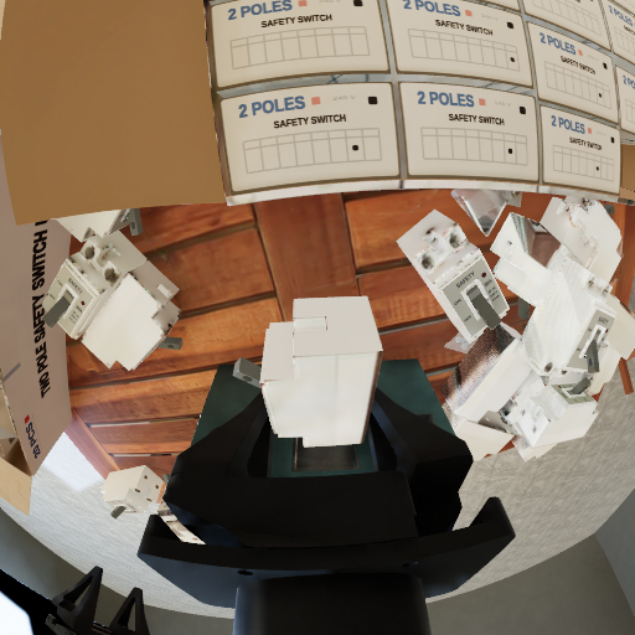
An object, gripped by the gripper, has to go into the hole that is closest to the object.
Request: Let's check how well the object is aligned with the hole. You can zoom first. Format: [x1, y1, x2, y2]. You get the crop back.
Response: [160, 210, 420, 470]
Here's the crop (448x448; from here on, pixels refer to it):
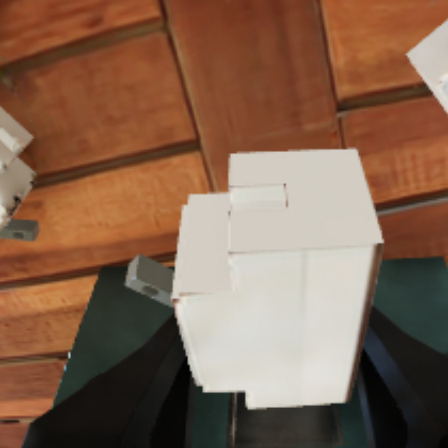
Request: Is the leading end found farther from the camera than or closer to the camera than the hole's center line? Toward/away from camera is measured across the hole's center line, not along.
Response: Farther
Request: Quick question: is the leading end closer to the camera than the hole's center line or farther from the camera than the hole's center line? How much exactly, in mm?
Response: Farther, 11 mm
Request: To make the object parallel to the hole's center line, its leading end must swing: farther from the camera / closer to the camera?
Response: Closer
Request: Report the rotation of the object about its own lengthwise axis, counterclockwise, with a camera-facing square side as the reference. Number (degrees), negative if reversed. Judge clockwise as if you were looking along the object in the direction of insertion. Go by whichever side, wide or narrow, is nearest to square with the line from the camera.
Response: 5
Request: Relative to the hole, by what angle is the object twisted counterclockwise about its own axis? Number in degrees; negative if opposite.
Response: 0
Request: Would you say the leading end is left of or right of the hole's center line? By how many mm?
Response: Right, 4 mm
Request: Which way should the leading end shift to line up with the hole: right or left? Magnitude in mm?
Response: Left, 4 mm
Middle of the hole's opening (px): (282, 404)
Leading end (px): (295, 362)
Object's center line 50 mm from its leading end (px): (296, 272)
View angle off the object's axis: 29°
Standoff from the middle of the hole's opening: 9 mm
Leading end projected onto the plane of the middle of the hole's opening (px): (294, 380)
